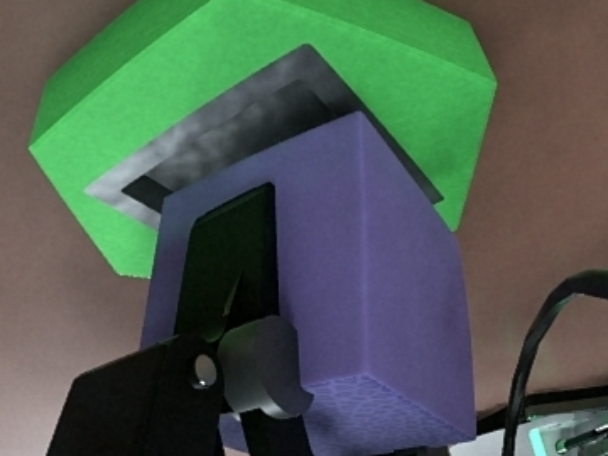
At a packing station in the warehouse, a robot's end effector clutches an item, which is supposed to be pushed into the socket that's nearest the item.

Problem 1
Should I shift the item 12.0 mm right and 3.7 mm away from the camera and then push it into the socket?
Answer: Not yet. That move goes the wrong way. Swing the item's back end 8° right, pivoting on its leading end. Shift the item 12.0 mm left and 3.7 mm away from the camera. Then guide it straight in.
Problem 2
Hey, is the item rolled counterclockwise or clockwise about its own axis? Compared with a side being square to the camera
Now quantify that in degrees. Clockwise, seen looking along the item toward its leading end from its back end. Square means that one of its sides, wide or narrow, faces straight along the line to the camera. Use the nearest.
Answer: 33° counterclockwise
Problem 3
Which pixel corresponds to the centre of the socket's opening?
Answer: (272, 192)
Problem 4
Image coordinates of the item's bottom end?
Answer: (317, 218)
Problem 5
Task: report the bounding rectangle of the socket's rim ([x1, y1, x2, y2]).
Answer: [118, 77, 414, 267]
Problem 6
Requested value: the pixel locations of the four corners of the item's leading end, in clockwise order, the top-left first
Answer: (162, 196), (360, 107), (459, 240), (291, 289)
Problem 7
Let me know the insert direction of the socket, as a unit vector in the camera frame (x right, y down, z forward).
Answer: [-0.14, -0.88, 0.46]
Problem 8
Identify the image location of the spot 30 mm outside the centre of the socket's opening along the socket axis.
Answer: (281, 282)
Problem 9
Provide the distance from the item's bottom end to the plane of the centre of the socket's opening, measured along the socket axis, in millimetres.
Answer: 13.3
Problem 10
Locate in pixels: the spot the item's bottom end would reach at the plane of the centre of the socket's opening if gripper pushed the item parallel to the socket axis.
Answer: (312, 180)
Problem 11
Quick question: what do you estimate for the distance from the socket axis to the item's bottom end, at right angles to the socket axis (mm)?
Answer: 12.5
